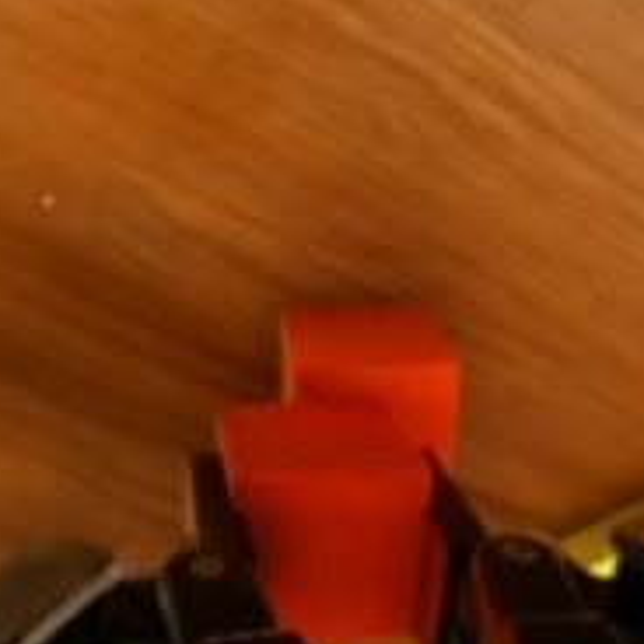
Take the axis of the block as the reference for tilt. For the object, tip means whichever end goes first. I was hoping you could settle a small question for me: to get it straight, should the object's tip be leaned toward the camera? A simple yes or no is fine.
Yes
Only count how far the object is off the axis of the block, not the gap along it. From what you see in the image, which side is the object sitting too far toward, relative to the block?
The left
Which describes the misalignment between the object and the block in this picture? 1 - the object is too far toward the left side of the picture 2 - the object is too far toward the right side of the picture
1
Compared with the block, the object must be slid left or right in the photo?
Right
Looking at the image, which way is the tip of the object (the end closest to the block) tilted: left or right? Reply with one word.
left
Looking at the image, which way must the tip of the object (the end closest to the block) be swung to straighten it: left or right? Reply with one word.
right
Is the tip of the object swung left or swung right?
It's swung left.
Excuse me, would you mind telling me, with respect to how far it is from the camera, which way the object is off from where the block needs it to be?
Too far from the camera
